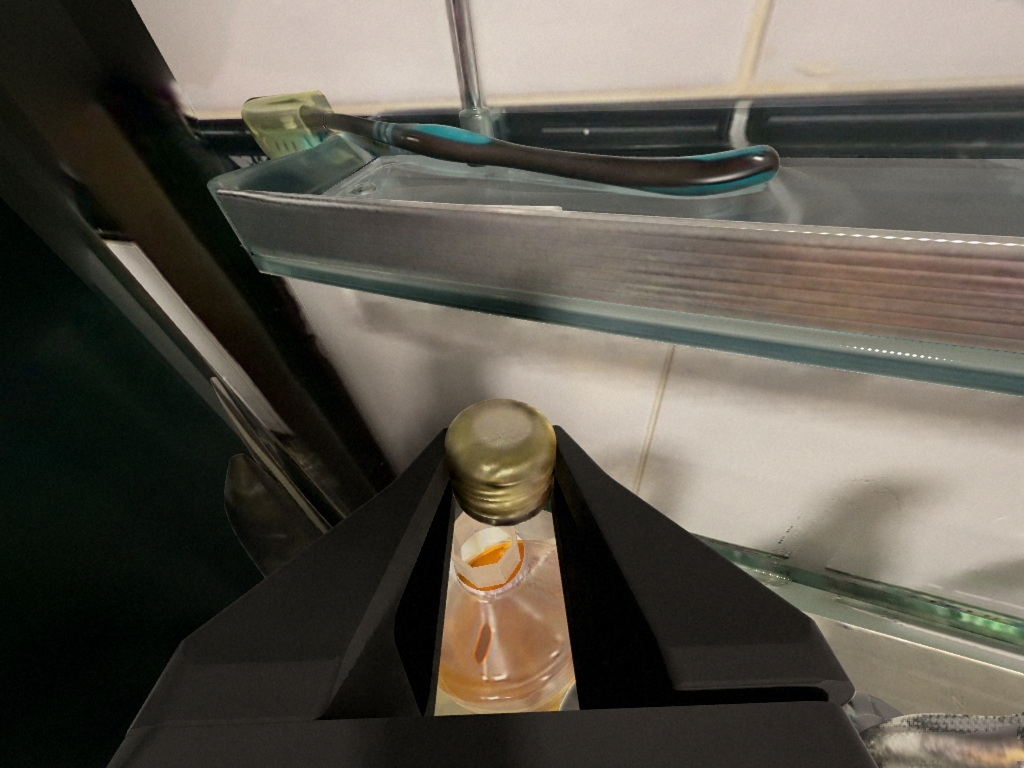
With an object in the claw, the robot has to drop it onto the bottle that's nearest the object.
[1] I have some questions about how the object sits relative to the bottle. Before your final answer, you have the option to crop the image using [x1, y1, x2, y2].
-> [390, 380, 620, 610]
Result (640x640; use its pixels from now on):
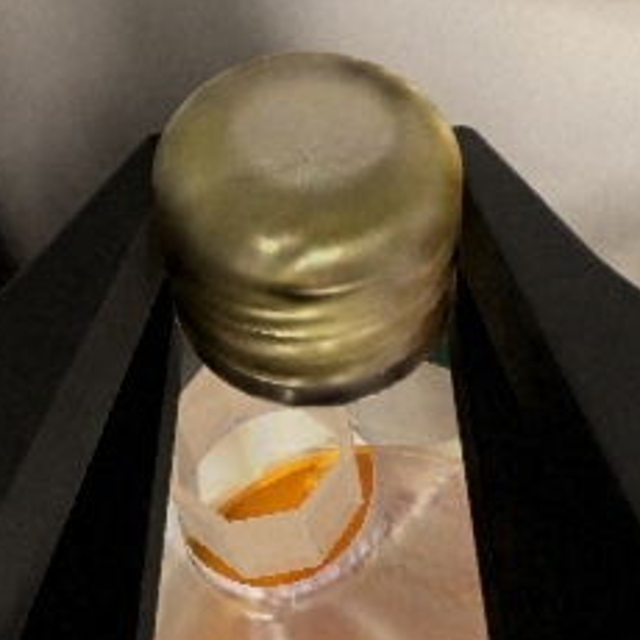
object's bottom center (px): [314, 271]
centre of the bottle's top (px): [256, 432]
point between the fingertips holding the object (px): [311, 174]
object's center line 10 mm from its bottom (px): [313, 215]
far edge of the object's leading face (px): [278, 159]
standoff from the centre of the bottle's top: 30 mm
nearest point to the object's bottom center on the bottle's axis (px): [211, 303]
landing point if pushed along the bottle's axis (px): [343, 403]
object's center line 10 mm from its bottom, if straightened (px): [302, 214]

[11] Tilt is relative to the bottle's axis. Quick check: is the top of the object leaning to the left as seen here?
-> No.

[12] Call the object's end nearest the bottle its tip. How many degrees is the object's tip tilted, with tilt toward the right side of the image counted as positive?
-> -6°

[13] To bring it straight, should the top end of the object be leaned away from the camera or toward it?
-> Lean it 2 degrees away from the camera.

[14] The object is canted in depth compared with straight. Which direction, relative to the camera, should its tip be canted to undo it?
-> Toward the camera

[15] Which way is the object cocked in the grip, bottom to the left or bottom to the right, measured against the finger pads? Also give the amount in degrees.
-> 0°
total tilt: 6°
